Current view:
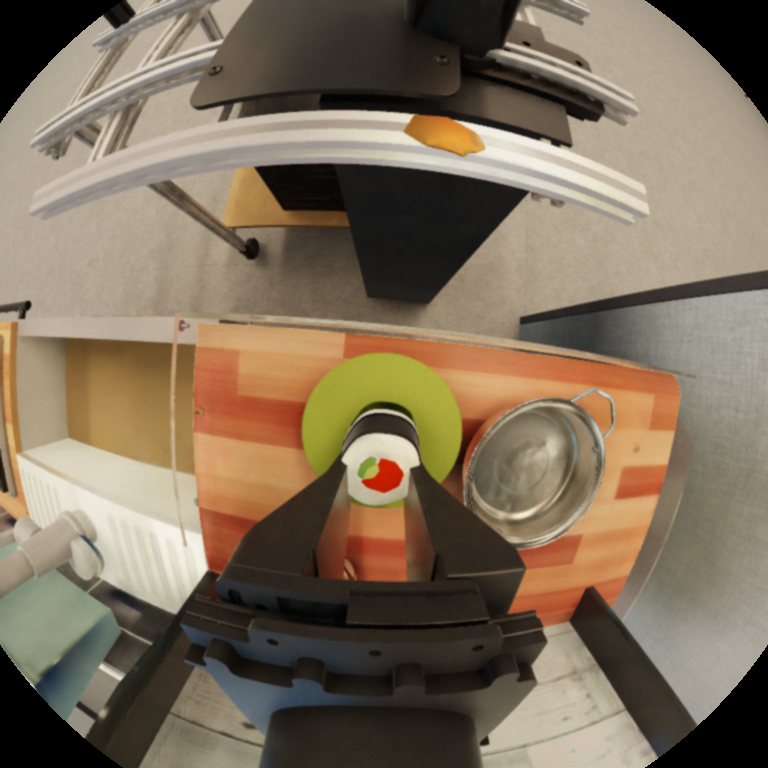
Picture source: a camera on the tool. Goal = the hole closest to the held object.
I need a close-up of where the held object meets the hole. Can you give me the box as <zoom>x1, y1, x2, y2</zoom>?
<zoom>310, 390, 430, 510</zoom>
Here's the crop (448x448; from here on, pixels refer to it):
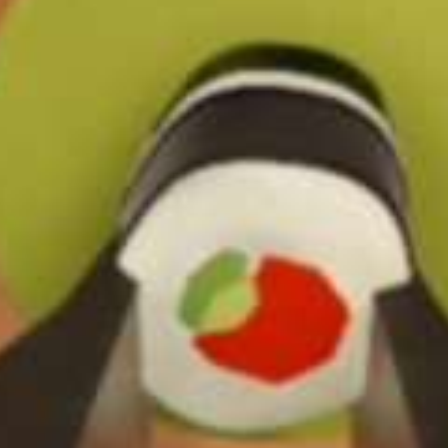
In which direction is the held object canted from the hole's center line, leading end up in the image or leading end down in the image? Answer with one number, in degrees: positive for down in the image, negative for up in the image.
-10
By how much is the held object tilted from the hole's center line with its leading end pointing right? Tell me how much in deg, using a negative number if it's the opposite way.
2
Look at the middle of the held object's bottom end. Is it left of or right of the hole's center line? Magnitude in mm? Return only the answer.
0 mm
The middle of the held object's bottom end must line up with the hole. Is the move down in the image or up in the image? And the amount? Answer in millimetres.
0 mm
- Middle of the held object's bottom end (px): (265, 190)
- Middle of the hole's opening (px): (268, 169)
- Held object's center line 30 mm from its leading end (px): (256, 313)
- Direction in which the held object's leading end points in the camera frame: [0.02, -0.26, 0.97]
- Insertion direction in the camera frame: [-0.01, -0.08, 1.00]
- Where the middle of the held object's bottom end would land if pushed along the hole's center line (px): (265, 167)
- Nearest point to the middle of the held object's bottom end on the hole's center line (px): (268, 191)
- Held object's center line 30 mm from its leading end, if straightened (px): (264, 266)
